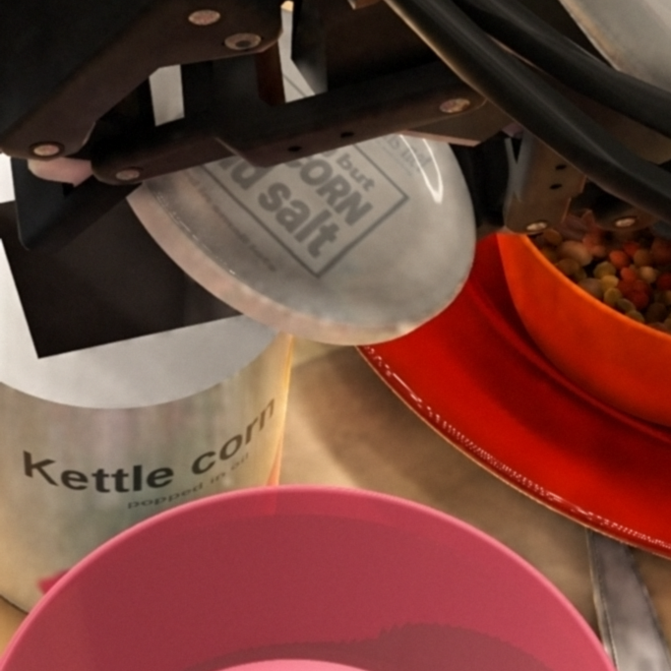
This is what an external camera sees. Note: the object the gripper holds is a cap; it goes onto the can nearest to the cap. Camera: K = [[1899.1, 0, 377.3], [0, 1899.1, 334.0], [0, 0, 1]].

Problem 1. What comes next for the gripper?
Swing the cap's tail end 27° left, pivoting on its leading end. Shift the cap 33 mm left. Then slide it straight on.

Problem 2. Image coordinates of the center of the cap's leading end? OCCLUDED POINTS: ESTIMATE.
(285, 176)

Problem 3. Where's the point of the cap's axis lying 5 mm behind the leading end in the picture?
(298, 160)

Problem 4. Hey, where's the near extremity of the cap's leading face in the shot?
(288, 335)

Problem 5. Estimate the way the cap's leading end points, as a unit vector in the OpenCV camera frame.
[-0.52, 0.55, 0.65]

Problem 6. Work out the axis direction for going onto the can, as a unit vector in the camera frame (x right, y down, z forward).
[-0.08, 0.63, 0.77]

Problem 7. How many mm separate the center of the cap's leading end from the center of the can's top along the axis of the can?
24 mm

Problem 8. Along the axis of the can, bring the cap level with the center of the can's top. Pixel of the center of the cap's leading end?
(279, 261)

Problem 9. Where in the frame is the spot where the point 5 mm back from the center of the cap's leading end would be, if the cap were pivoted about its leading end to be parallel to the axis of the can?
(286, 158)

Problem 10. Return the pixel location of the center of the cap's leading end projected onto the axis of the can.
(111, 172)

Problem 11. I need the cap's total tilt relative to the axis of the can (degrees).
27
